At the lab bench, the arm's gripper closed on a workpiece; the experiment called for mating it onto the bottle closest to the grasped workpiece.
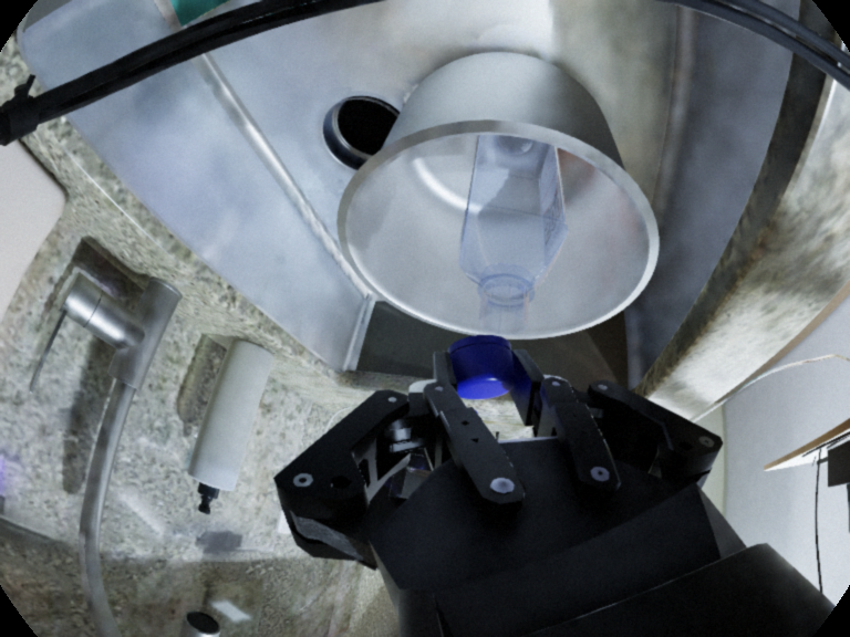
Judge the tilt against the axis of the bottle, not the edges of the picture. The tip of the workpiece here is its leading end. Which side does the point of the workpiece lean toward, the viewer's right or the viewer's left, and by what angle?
The viewer's left, 13°

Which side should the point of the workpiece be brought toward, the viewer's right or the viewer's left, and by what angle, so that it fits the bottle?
The viewer's right, 13°

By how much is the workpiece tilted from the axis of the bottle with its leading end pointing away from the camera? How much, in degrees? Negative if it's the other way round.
+2

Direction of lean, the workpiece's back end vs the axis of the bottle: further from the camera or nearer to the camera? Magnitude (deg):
2° nearer

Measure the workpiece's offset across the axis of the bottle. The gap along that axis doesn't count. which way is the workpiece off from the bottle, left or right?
left

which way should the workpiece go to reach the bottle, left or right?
right
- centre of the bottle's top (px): (503, 324)
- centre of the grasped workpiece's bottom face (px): (479, 349)
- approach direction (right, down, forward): [0.19, -0.87, 0.46]
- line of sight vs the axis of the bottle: 62°
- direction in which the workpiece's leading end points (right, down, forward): [-0.03, -0.86, 0.51]
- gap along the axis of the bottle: 16 mm
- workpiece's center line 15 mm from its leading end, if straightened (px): (475, 378)
